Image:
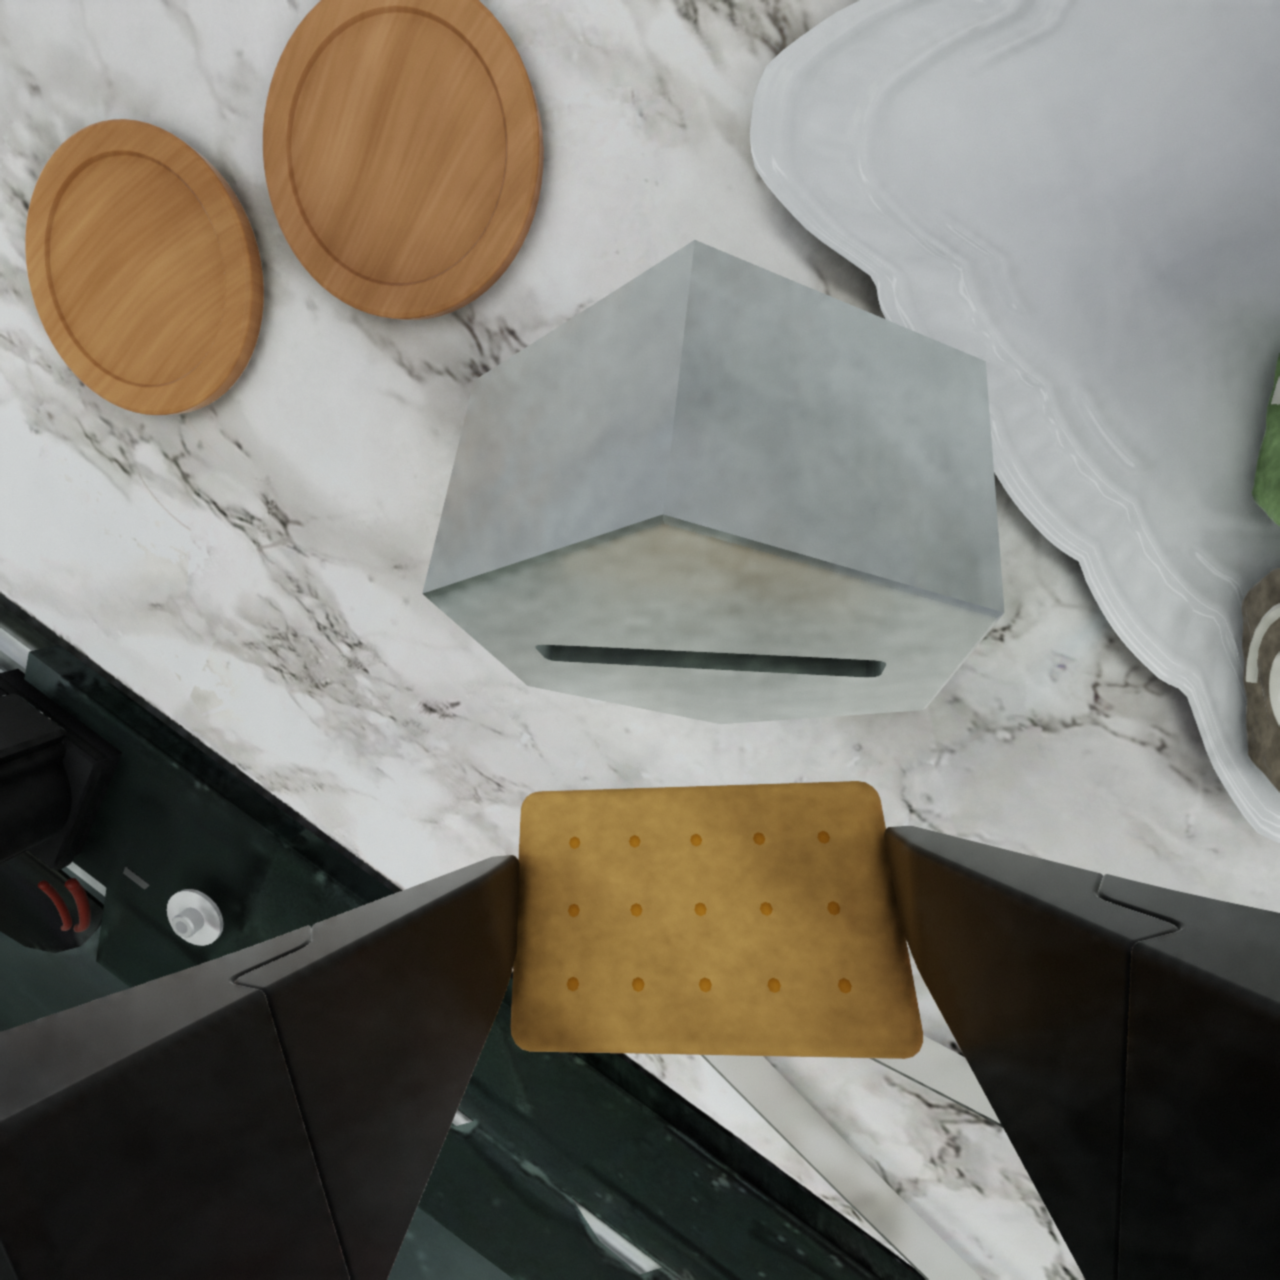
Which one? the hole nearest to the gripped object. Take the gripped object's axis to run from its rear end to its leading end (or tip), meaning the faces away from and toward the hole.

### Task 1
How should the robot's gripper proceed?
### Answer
Swing the gripped object's rear end 7 degrees left and 5 degrees away from the camera, pivoting on its leading end. Shift the gripped object 2.5 mm toward the camera. Then slide it straight in.
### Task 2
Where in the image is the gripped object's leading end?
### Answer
(694, 789)
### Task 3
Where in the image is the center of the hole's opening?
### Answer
(702, 660)
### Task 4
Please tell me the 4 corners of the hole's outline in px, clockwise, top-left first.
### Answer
(531, 643), (888, 660), (879, 678), (547, 660)
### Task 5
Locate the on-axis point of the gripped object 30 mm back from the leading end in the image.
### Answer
(701, 994)
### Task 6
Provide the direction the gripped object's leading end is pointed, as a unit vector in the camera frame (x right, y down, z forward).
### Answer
[0.00, -0.91, 0.42]
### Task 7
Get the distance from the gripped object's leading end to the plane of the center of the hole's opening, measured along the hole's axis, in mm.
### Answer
21.5 mm
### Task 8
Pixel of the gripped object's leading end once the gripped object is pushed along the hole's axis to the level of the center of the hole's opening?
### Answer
(704, 665)
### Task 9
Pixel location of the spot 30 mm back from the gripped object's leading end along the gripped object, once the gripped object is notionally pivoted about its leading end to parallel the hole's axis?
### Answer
(677, 990)
